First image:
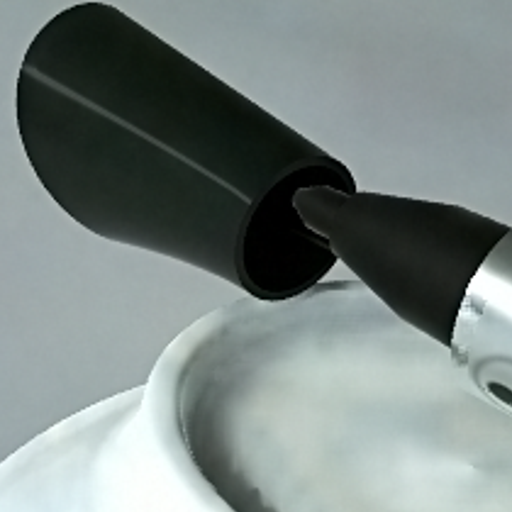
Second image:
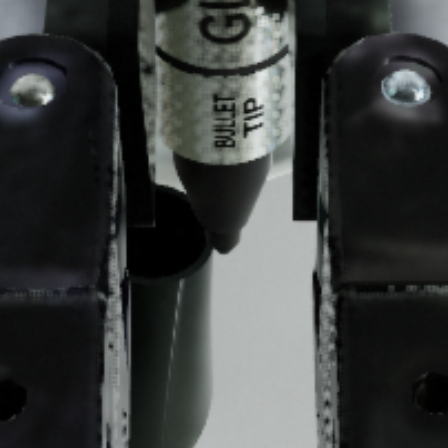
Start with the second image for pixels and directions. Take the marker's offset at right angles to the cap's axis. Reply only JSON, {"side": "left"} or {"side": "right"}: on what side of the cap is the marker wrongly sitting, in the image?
{"side": "right"}

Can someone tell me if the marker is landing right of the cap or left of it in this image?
It's landing right of it.

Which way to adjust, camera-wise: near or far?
Far.

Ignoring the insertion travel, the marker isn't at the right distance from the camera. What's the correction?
Move it farther from the camera.

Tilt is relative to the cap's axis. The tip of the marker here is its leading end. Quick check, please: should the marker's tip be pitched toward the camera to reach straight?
Yes

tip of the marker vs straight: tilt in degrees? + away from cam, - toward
+2.5°

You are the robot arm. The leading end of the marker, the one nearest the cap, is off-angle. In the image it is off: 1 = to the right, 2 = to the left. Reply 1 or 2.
1

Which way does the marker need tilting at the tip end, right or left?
Left
